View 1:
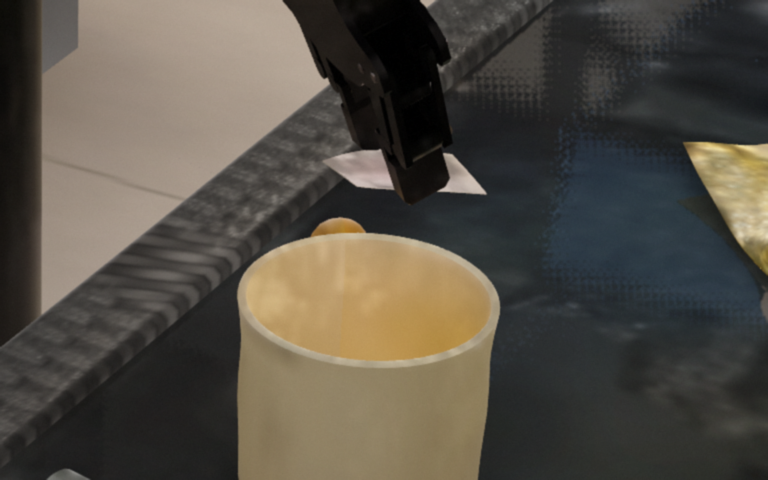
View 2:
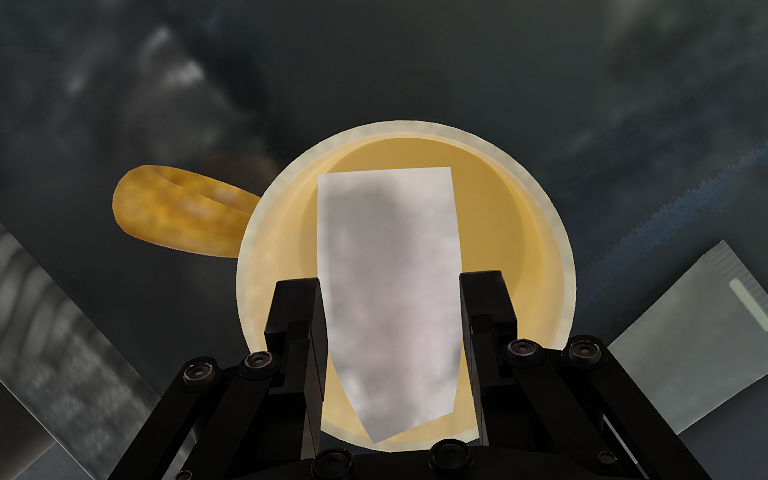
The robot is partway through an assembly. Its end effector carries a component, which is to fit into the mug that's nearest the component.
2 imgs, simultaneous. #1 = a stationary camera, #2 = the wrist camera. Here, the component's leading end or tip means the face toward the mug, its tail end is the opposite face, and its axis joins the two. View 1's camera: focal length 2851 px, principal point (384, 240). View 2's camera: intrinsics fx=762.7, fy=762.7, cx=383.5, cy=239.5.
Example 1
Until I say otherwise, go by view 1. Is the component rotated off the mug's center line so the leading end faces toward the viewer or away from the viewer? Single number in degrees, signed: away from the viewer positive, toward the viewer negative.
-4

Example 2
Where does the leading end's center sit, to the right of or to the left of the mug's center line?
Right

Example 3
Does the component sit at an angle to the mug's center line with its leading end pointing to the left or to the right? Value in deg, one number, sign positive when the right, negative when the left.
-15

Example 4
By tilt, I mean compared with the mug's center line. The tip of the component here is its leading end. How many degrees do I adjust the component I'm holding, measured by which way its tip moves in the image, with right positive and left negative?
15°

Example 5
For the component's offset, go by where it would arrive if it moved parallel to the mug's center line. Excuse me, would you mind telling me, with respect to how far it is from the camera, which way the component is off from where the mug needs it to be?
Too far from the camera
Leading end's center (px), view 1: (388, 175)
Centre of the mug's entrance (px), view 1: (369, 295)
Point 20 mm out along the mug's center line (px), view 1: (372, 246)
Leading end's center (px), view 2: (391, 322)
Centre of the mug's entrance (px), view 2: (403, 293)
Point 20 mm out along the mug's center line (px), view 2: (400, 312)
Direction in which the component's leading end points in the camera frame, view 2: [0.02, 0.10, 0.99]
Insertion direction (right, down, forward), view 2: [0.06, -0.16, 0.98]
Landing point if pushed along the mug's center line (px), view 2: (400, 275)
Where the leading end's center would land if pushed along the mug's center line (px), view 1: (381, 292)

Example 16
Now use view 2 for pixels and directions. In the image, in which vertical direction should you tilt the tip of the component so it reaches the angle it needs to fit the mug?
Up

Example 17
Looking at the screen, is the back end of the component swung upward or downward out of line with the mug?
upward
